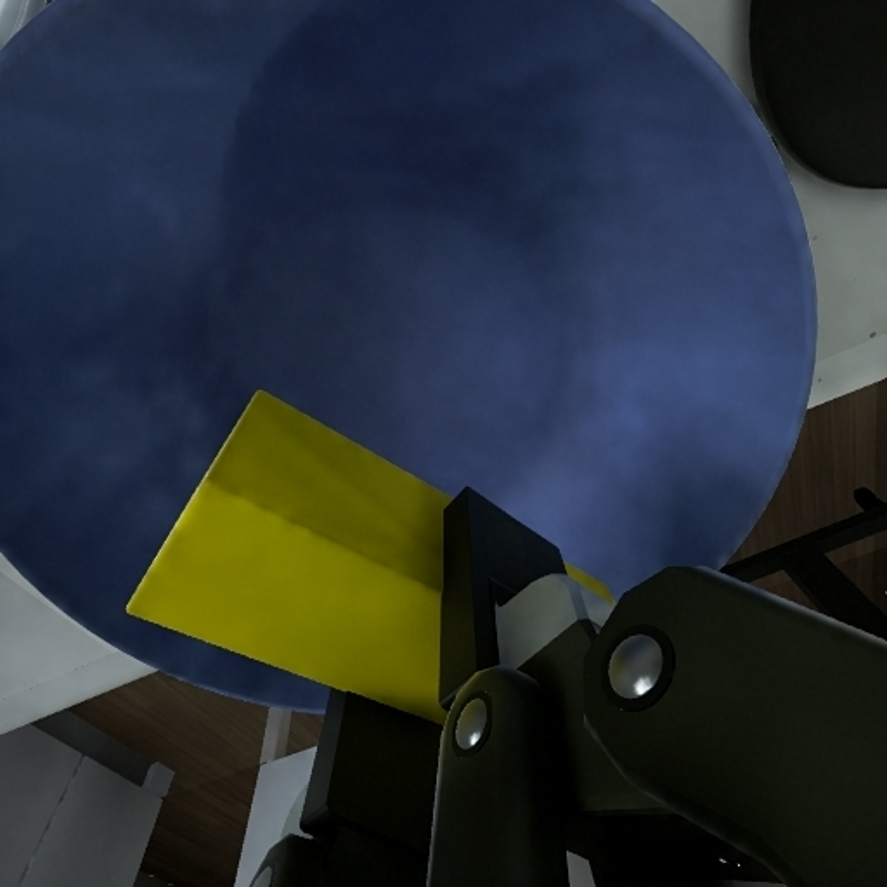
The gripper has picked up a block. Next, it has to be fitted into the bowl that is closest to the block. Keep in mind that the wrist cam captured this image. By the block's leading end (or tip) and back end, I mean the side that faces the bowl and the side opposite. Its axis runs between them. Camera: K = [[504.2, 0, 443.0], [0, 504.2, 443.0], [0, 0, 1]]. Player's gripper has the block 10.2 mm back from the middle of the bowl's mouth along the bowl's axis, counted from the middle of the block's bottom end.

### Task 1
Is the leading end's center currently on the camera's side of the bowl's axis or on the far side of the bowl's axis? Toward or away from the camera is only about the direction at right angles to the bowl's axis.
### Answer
far side

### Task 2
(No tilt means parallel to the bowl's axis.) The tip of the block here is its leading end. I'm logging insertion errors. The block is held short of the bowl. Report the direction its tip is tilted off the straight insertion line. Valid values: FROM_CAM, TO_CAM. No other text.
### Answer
FROM_CAM

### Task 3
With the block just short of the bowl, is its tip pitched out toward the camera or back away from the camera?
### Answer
Back away from the camera
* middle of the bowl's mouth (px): [398, 482]
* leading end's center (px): [420, 544]
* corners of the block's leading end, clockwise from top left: [259, 386], [607, 584], [529, 651], [191, 496]
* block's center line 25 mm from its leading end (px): [426, 653]
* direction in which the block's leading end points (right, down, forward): [-0.08, -0.50, 0.86]
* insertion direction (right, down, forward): [-0.08, -0.52, 0.85]
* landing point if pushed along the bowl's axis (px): [418, 511]
